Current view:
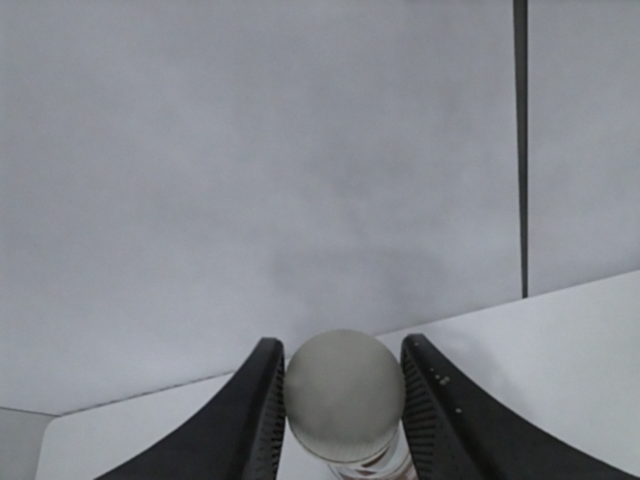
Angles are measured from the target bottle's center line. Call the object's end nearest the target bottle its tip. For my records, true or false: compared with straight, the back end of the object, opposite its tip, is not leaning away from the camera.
True
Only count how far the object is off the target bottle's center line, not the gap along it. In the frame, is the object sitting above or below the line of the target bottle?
Above
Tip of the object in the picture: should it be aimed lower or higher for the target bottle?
higher
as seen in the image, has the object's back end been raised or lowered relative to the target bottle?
it's been raised.
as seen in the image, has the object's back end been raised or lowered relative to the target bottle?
it's been raised.
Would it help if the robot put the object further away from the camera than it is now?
No
